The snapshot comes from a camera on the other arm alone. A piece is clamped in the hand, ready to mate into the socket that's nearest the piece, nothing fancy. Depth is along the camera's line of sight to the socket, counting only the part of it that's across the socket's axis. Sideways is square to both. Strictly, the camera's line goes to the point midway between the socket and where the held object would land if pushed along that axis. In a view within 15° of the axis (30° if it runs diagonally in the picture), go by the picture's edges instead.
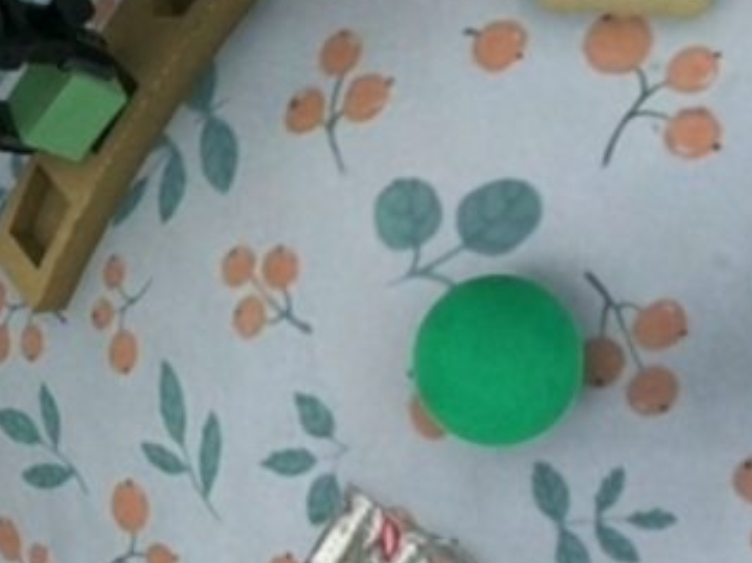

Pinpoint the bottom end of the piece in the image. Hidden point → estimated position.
[91, 108]

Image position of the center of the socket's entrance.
[99, 100]

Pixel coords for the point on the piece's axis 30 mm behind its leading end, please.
[49, 89]

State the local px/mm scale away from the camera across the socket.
1.3

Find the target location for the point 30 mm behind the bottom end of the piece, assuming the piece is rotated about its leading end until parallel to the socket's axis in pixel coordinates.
[47, 99]

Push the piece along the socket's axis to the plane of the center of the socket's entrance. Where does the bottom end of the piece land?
[97, 109]

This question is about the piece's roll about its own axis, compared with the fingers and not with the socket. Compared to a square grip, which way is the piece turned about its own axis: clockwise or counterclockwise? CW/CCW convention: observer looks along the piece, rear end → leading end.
Counterclockwise

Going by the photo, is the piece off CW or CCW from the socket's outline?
It's off 6° CW.

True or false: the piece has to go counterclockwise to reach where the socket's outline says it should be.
True.

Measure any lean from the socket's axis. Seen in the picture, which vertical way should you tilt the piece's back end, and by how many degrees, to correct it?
Down, 8°

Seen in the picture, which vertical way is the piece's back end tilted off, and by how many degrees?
Up, 8°

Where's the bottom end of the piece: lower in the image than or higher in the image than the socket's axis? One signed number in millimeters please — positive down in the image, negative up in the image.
4

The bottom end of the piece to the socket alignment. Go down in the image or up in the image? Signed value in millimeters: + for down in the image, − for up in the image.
-4

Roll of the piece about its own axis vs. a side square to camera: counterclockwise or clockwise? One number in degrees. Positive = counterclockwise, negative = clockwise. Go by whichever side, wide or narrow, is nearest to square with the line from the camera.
-22
